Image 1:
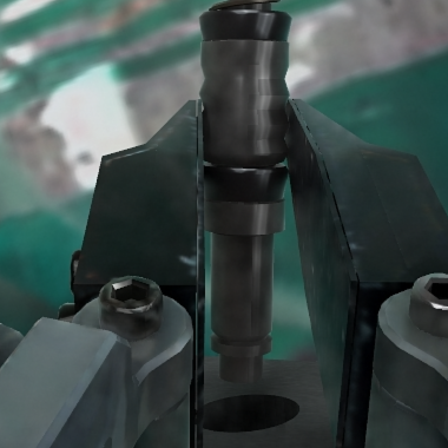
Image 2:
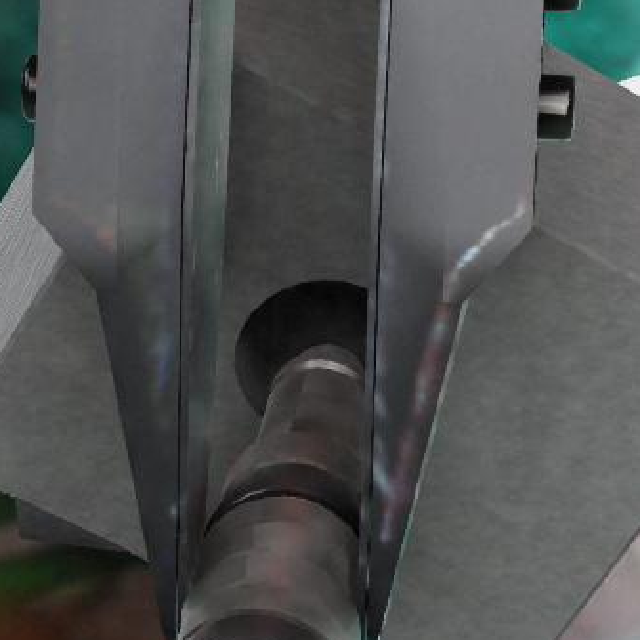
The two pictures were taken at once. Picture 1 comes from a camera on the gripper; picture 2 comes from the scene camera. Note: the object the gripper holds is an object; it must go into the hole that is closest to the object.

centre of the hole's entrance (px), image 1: (245, 412)
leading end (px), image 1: (240, 375)
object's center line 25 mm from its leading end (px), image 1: (242, 214)
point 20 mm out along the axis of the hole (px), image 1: (232, 284)
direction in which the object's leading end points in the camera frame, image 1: [-0.01, 1.00, 0.03]
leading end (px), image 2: (328, 377)
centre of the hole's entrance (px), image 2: (325, 361)
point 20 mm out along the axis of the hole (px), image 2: (328, 472)
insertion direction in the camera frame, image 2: [-0.07, -0.50, 0.86]
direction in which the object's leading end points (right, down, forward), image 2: [0.04, -0.46, 0.89]
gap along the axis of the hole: 6 mm
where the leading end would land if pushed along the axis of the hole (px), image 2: (327, 345)
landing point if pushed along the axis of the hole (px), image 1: (244, 416)
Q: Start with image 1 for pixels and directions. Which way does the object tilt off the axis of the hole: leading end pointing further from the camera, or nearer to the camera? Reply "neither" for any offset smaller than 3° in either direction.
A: neither
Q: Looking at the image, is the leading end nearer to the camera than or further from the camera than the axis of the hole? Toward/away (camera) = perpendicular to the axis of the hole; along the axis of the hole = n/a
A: nearer
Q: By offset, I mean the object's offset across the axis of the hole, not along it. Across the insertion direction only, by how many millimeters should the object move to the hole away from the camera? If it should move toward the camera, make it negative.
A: +2 mm
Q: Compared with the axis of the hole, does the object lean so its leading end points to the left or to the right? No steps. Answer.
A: left
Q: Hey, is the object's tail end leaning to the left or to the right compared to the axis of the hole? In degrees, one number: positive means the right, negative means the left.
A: 7
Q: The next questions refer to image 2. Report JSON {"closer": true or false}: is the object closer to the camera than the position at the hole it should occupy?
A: {"closer": true}
